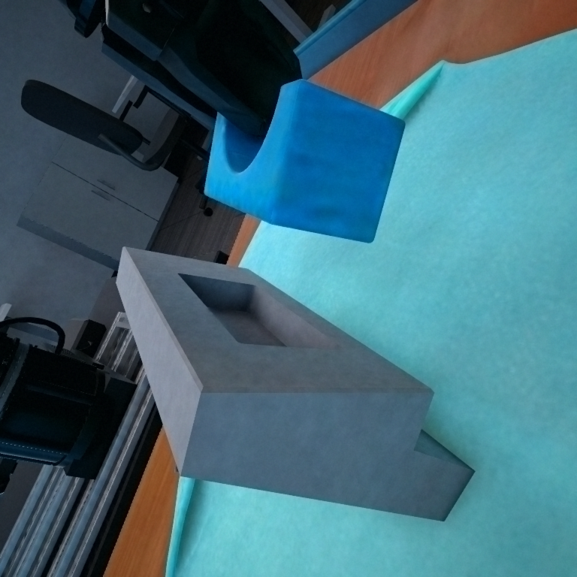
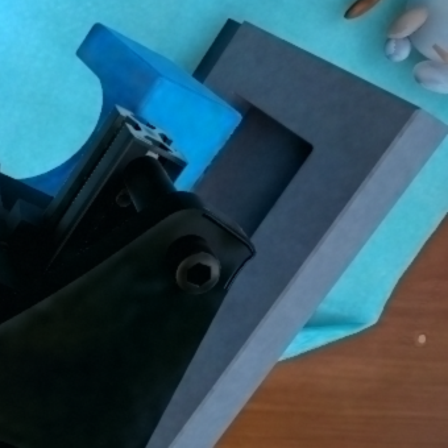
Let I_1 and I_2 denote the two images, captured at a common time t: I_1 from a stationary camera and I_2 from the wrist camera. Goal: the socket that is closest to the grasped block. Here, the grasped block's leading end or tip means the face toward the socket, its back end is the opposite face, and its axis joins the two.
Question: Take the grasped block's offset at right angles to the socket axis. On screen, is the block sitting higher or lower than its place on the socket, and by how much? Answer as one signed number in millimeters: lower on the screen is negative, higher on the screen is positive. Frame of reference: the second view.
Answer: +1 mm
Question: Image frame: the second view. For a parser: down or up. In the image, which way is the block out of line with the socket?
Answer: up
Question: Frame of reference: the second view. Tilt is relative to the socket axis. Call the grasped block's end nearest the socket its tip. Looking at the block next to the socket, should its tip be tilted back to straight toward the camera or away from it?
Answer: Its tip should be tilted back toward the camera.
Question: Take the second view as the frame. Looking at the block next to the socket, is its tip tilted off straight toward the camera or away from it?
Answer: Its tip is tilted off away from the camera.
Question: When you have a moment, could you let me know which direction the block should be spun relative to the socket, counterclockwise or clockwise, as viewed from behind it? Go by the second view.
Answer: Counterclockwise
